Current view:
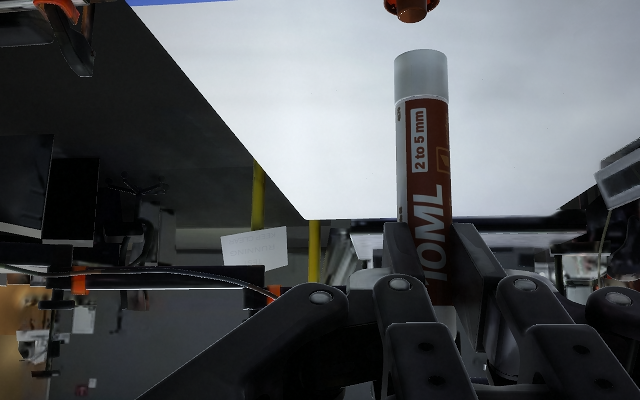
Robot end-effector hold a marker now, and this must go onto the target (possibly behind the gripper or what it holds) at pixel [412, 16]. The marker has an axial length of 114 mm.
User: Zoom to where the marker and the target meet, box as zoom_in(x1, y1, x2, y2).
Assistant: zoom_in(340, 0, 530, 190)
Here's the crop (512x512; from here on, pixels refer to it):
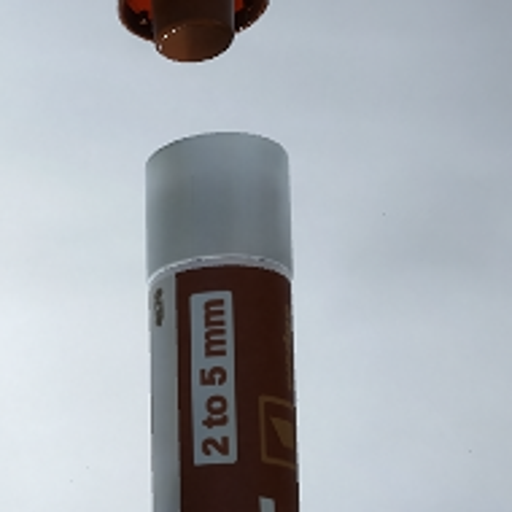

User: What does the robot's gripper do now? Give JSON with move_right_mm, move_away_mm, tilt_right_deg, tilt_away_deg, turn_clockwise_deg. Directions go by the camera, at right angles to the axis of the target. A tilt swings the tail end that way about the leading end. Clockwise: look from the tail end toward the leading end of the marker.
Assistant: {"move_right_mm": -2.1, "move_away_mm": -3.6, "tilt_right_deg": 1, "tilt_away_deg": -1, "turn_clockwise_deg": 0}
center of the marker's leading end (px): (216, 163)
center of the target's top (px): (194, 44)
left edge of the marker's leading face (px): (144, 168)
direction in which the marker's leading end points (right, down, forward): [0.01, -0.98, 0.19]
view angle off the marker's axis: 65.0°
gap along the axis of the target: 15 mm
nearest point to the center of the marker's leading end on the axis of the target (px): (198, 151)
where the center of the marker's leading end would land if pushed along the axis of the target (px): (211, 58)
